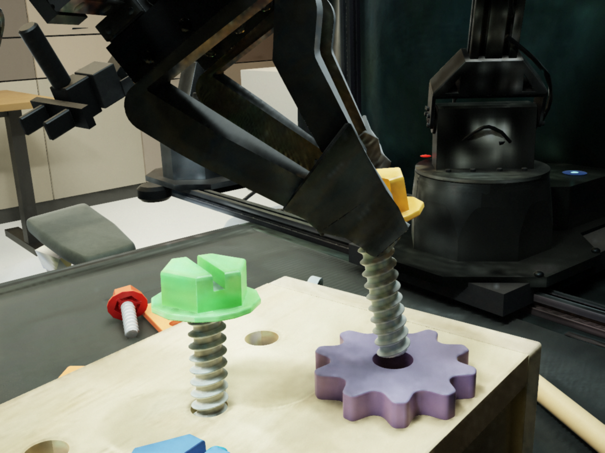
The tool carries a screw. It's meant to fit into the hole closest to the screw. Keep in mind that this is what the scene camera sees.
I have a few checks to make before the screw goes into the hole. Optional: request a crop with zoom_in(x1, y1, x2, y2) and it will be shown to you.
zoom_in(300, 220, 490, 410)
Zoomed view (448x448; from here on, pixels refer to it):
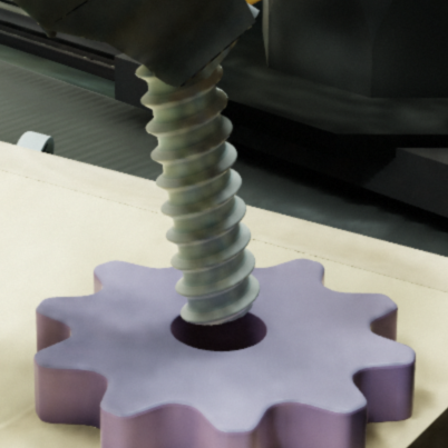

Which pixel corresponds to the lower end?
x=218, y=311

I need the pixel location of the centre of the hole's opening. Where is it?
x=218, y=327

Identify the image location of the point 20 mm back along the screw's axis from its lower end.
x=195, y=180

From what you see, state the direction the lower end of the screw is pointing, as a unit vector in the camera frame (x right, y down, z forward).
[0.19, 0.95, 0.25]

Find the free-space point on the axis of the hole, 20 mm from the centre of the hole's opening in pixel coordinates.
x=218, y=196

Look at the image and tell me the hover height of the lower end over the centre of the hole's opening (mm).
2.3

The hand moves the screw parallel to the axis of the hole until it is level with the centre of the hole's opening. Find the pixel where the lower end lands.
x=218, y=326

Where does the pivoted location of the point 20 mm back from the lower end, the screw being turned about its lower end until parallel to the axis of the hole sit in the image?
x=218, y=179

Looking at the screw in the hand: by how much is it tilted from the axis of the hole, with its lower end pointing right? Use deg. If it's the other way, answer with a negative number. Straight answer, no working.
9

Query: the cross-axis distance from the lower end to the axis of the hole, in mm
0.3
